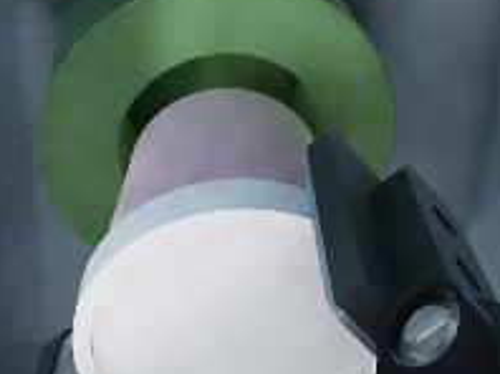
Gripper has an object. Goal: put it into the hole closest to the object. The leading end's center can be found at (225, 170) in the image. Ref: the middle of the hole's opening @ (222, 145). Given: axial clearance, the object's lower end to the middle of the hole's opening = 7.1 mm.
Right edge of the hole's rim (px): (323, 124)
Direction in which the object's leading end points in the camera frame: [-0.05, -0.38, 0.93]
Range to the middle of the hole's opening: 18.0 cm
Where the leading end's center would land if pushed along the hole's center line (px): (221, 153)
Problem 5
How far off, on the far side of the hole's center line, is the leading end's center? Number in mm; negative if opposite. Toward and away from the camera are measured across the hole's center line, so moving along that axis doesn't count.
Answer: 2.1
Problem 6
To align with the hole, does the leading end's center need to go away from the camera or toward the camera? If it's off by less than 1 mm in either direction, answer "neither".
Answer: Toward
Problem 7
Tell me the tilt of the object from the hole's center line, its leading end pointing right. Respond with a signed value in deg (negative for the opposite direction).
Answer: 4
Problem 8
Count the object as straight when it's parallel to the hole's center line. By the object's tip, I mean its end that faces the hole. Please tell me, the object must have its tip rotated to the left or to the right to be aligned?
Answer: To the left.
